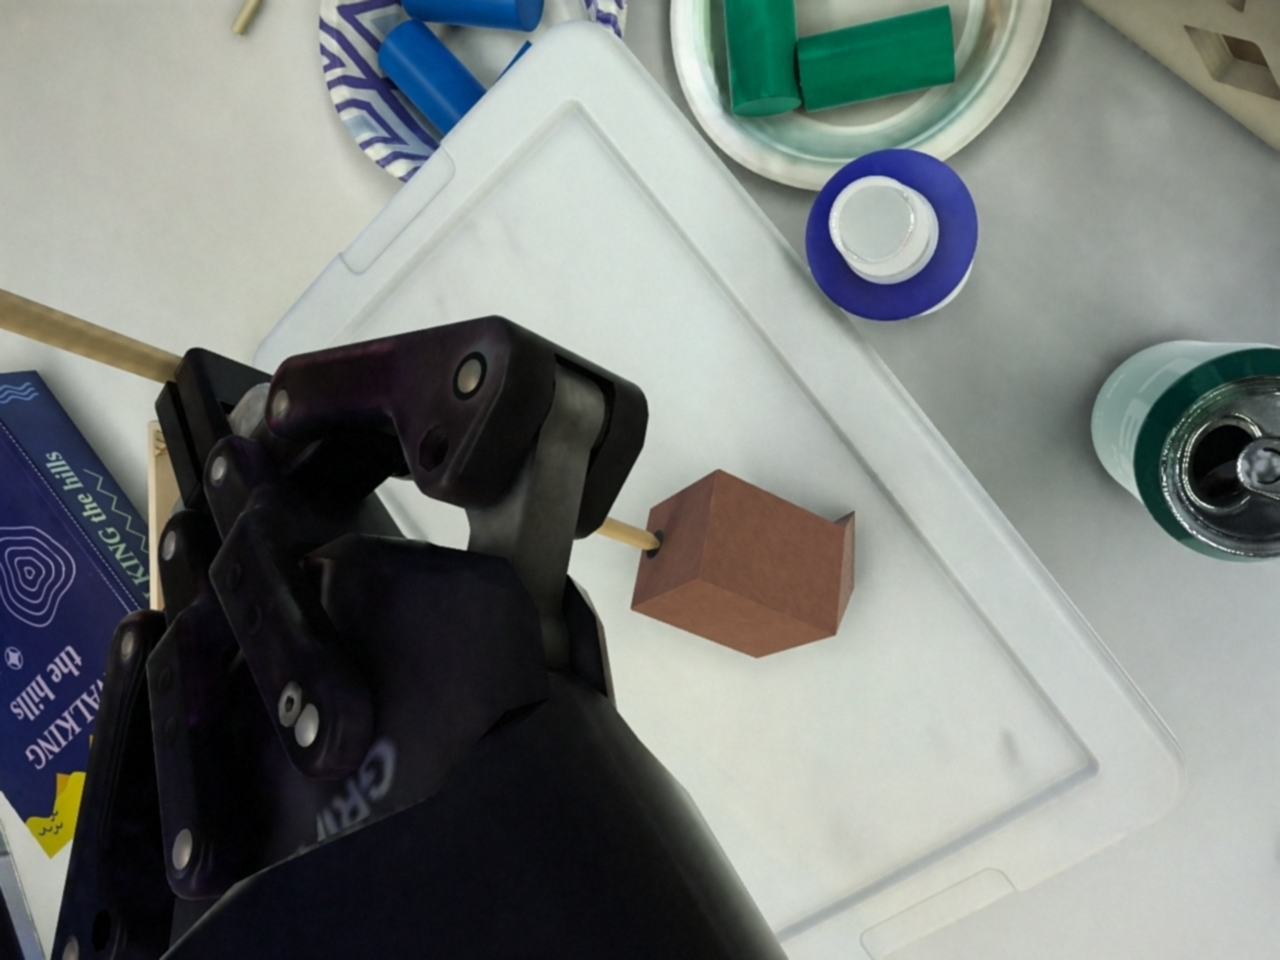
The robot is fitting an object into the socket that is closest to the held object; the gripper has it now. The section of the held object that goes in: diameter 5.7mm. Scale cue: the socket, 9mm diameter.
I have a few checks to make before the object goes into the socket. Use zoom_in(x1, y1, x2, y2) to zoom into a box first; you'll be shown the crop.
zoom_in(590, 490, 700, 600)
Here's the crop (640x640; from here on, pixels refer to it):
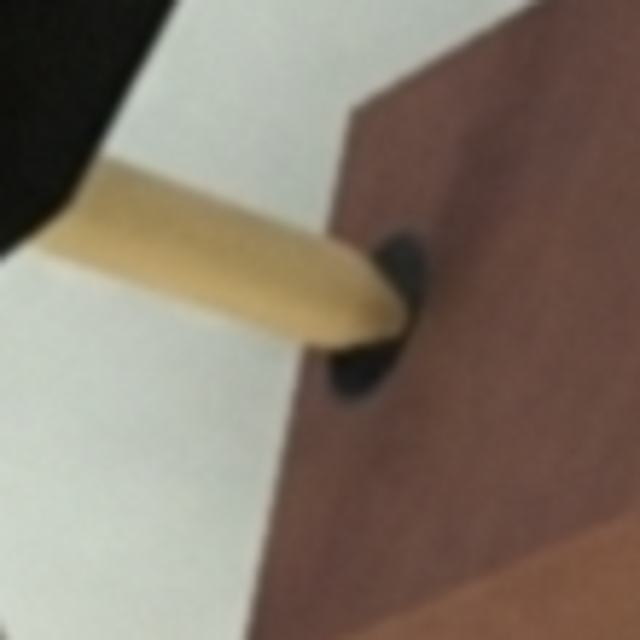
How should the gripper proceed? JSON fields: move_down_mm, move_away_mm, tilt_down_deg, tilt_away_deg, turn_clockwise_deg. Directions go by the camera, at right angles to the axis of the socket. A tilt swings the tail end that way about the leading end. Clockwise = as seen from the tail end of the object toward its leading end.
{"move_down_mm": 0.3, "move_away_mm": 5.0, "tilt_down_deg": -2, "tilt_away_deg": 21, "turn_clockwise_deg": 0}
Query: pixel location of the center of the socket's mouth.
x=376, y=318
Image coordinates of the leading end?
x=393, y=318
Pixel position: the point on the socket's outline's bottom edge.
x=343, y=397
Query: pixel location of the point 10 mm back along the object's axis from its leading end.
x=265, y=272
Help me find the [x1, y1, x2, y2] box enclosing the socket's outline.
[330, 239, 422, 397]
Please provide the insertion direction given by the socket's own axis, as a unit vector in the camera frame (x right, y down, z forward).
[0.85, 0.38, 0.38]
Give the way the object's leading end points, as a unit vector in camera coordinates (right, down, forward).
[0.67, 0.28, 0.69]
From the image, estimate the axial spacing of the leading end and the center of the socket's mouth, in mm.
1.4
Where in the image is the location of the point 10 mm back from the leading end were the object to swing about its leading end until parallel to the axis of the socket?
x=231, y=250
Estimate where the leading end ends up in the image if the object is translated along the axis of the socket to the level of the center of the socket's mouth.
x=415, y=327
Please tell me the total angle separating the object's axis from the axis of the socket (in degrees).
21.5
